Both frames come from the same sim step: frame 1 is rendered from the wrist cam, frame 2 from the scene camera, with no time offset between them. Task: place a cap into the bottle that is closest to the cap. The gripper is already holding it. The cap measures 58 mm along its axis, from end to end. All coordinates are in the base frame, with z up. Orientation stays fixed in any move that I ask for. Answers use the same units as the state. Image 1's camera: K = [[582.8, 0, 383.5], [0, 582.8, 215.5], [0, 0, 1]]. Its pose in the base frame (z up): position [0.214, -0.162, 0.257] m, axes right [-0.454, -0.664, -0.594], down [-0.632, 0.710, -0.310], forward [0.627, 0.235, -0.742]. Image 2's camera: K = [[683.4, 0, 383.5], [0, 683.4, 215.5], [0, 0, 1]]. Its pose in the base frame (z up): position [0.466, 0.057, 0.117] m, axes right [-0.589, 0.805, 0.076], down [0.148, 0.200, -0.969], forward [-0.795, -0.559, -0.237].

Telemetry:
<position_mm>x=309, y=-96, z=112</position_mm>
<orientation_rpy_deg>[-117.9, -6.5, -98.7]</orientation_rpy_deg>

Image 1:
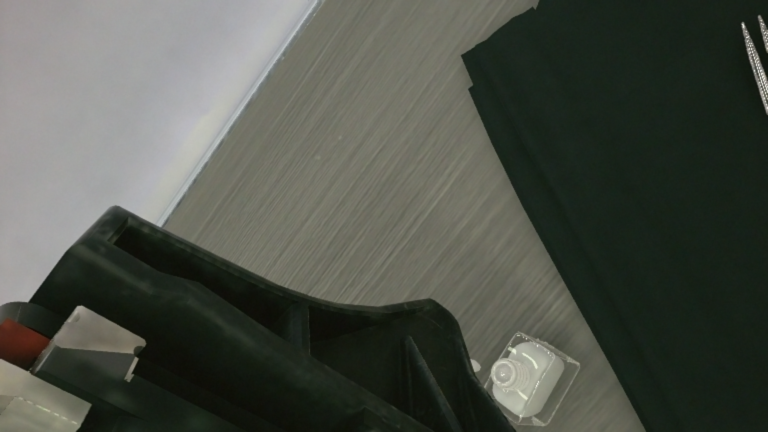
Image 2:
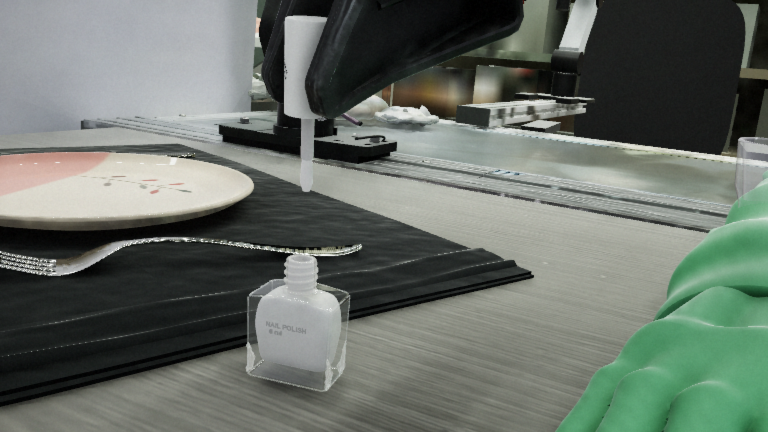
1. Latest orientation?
[-117.9, -6.5, -98.7]
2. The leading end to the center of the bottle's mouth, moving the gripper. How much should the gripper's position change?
x=2, y=1, z=-24
